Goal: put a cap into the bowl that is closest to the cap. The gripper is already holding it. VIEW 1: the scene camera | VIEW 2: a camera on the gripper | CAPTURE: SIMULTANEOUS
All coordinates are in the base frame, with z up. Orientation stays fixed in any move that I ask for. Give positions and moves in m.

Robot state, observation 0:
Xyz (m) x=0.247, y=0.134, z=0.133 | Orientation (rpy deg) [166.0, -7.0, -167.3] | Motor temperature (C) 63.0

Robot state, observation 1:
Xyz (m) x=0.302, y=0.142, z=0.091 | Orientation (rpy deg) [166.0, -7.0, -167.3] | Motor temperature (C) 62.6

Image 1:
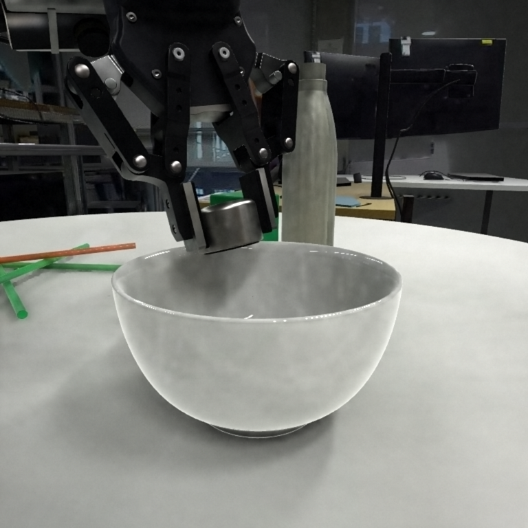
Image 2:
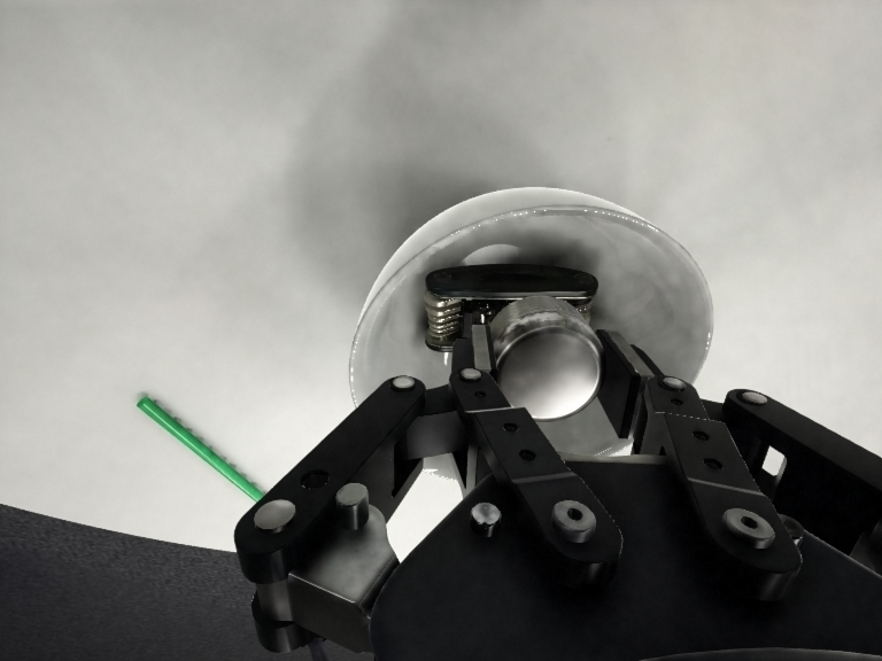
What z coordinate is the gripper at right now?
0.091
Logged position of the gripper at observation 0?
x=0.247, y=0.134, z=0.133
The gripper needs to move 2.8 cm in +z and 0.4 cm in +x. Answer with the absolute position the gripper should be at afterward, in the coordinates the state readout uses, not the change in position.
x=0.306, y=0.142, z=0.119
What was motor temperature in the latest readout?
62.6 C
